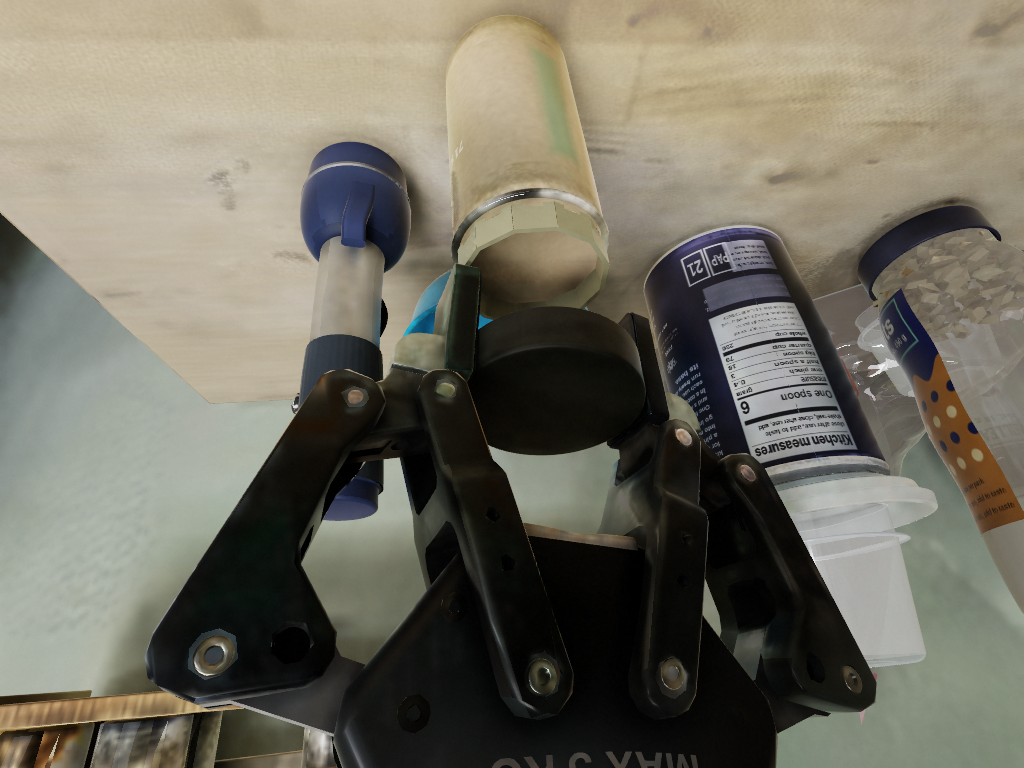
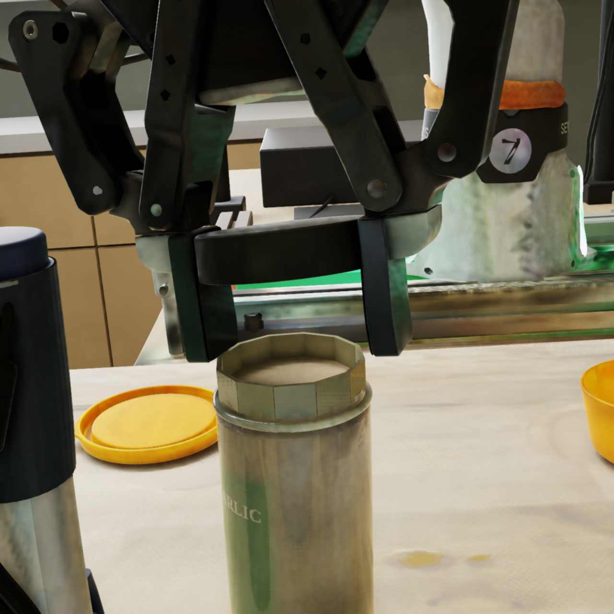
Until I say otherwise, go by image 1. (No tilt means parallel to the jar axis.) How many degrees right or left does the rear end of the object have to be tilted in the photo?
2° right.

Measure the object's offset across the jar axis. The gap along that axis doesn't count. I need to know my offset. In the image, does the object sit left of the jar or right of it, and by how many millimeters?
Right of it, 1 mm

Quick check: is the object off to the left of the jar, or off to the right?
It's off to the right.

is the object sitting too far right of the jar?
yes

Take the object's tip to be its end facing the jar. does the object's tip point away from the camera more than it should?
yes

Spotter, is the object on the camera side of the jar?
No

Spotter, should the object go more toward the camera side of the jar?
Yes

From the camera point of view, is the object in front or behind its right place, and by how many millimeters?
Behind, 5 mm
